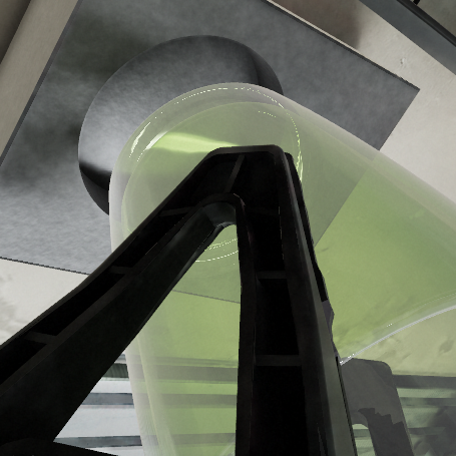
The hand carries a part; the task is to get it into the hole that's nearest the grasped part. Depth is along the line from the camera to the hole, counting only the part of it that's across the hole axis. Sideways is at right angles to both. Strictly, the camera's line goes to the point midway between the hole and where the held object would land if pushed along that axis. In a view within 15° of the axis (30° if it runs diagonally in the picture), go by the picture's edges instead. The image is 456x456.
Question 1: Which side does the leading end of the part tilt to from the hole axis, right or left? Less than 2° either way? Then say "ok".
right

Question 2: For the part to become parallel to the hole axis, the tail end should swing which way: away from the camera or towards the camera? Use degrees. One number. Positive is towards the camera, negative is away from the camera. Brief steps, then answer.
Leading end at [212, 175]
50 mm back along its center line: [291, 298]
If it were straight, that would be at [299, 289]
The difference has a component of 2.4 px away from the camera
At about 2.76 px/mm, that's 2.4 / 2.76 = 0.9 mm
Its tail end leans asin(0.9 / 50) = 1° that way, so its leading end points towards the camera
Answer: 1

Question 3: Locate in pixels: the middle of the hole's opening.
[188, 140]

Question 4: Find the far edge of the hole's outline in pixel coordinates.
[237, 204]

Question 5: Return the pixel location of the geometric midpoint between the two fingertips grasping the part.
[315, 286]

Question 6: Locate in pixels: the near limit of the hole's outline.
[127, 61]

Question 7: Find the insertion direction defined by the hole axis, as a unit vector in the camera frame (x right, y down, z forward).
[-0.40, -0.46, 0.79]

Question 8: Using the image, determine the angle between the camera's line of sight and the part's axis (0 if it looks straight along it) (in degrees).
41

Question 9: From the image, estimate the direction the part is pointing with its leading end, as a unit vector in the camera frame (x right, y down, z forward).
[-0.37, -0.50, 0.78]

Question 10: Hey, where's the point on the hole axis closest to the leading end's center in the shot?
[215, 175]

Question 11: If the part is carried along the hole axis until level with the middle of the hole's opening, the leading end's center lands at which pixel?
[185, 140]
